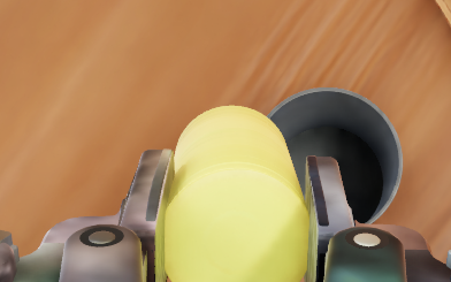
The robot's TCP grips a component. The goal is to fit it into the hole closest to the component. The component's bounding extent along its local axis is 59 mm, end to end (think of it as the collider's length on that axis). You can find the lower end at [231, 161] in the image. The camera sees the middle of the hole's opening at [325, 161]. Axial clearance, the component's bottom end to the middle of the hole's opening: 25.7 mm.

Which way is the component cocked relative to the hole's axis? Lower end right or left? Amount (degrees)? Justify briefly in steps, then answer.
Lower end at [231, 161]
50 mm back along its center line: [235, 226]
If it were straight, that would be at [202, 130]
The difference has a component of 30.8 px right
At about 4.97 px/mm, that's 30.8 / 4.97 = 6.2 mm
Its upper end leans asin(6.2 / 50) = 7° that way, so its lower end points left
Answer: Left, 7°
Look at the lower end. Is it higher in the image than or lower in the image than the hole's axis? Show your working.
Lower end at [231, 161], hole at [325, 161]
Gap along the axis ≈ 25.7 mm
Pushed straight in, it lands at [242, 172]
Its miss has a component of 9.5 px down in the image
Scale that way ≈ 3.44 px/mm
Offset = 9.5 / 3.44 = 2.8 mm
Answer: Lower
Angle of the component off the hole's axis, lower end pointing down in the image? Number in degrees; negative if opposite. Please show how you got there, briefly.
Lower end at [231, 161]
50 mm back along its center line: [235, 226]
If it were straight, that would be at [202, 130]
The difference has a component of 94.5 px down in the image
At about 4.99 px/mm, that's 94.5 / 4.99 = 18.9 mm
Its upper end leans asin(18.9 / 50) = 22° that way, so its lower end points up in the image
Answer: -22
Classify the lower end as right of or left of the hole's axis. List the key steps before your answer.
Lower end at [231, 161], hole at [325, 161]
Gap along the axis ≈ 25.7 mm
Pushed straight in, it lands at [242, 172]
Its miss has a component of 83.9 px left
Scale that way ≈ 3.46 px/mm
Offset = 83.9 / 3.46 = 24.2 mm
Answer: Left
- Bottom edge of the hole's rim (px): [326, 234]
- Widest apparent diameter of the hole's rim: 144 px
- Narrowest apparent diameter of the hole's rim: 142 px
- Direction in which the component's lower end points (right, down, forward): [-0.04, -0.28, 0.96]
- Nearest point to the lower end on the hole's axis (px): [325, 149]
